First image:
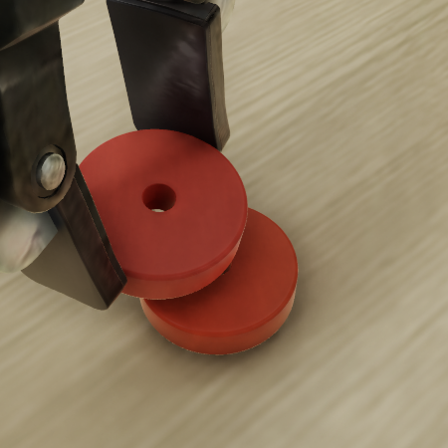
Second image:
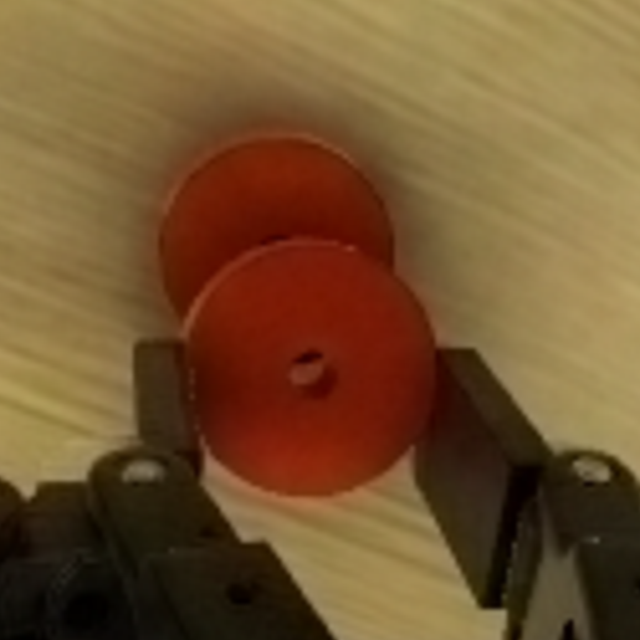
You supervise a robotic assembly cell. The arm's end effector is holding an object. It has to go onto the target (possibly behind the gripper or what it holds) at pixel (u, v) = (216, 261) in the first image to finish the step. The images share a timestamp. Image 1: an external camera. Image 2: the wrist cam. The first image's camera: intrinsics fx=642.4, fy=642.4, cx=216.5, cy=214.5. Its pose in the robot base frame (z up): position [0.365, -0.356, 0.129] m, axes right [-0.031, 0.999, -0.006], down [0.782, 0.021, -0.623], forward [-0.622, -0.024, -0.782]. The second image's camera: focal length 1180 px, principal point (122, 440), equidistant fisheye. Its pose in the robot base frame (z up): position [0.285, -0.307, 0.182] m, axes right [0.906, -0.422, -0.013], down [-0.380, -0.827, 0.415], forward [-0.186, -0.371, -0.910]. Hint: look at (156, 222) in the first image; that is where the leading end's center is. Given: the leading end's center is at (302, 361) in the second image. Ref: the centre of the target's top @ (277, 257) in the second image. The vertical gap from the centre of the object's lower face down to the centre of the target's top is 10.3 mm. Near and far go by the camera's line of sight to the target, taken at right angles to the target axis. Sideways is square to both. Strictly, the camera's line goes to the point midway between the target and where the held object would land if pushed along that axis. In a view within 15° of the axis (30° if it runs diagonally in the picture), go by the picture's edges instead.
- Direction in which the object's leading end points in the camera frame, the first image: [-0.13, 0.53, 0.84]
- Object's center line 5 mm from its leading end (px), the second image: (308, 368)
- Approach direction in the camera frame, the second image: [0.01, -0.41, 0.91]

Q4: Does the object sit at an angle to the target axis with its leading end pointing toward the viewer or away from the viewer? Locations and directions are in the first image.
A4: Away
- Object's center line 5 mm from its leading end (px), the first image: (158, 210)
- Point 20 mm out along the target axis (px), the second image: (294, 297)

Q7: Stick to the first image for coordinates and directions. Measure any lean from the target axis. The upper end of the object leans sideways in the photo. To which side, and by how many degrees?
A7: Right, 7°

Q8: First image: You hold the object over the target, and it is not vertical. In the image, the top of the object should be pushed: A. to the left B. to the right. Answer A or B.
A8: A

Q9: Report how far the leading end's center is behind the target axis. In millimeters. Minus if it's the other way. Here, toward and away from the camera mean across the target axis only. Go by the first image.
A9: 4.1

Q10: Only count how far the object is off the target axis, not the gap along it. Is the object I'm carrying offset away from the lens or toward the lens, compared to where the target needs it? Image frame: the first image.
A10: It's offset away from the lens.

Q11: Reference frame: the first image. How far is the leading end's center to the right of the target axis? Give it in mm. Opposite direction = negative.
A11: -12.5

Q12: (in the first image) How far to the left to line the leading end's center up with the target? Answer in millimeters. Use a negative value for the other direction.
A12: -12.5
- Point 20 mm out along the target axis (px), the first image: (216, 204)
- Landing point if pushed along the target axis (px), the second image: (293, 337)
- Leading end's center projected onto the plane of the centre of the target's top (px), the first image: (160, 250)
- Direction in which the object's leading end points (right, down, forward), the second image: [-0.02, -0.25, 0.97]
